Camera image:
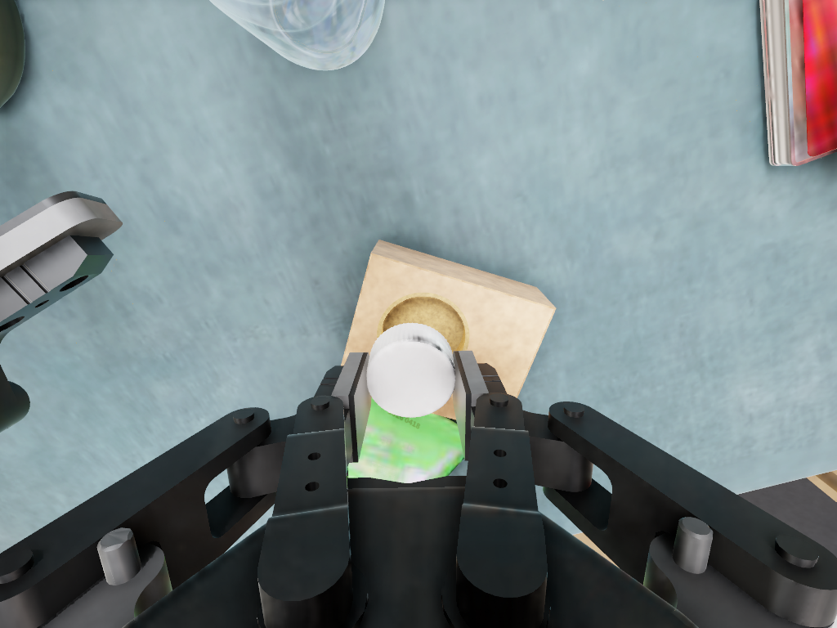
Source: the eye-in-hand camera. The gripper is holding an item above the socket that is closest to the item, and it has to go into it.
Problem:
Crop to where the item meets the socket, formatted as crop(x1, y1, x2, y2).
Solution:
crop(330, 250, 510, 430)
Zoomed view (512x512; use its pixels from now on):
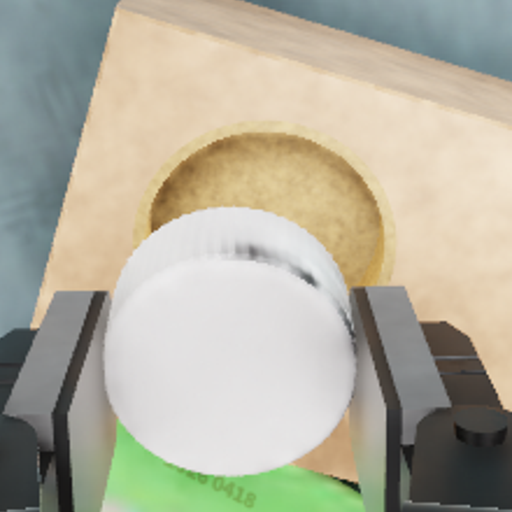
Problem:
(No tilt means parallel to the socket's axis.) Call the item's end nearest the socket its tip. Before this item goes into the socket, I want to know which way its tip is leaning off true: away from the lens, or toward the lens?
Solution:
Toward the lens
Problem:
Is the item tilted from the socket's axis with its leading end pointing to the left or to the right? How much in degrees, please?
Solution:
left, 1 deg
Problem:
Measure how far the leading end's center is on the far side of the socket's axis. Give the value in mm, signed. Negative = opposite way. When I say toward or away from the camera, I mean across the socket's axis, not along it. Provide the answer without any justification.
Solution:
-1.6
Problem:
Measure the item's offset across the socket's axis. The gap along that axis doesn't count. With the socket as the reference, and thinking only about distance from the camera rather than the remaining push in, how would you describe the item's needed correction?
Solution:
Further from the camera
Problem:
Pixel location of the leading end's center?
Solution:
(231, 310)
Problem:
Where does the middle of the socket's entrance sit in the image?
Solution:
(264, 246)
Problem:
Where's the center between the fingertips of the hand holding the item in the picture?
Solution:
(231, 377)
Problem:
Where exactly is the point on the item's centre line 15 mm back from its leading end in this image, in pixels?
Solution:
(230, 369)
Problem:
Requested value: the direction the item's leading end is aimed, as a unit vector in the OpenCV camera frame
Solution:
[-0.01, -0.39, 0.92]
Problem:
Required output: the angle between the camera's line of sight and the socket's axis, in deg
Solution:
22 deg
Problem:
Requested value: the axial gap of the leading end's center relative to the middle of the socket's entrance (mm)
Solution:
26.7 mm
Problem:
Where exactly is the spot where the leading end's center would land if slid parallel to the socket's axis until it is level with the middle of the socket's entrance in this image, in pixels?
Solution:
(236, 236)
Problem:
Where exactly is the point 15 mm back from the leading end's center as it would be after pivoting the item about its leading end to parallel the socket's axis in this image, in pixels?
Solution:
(227, 363)
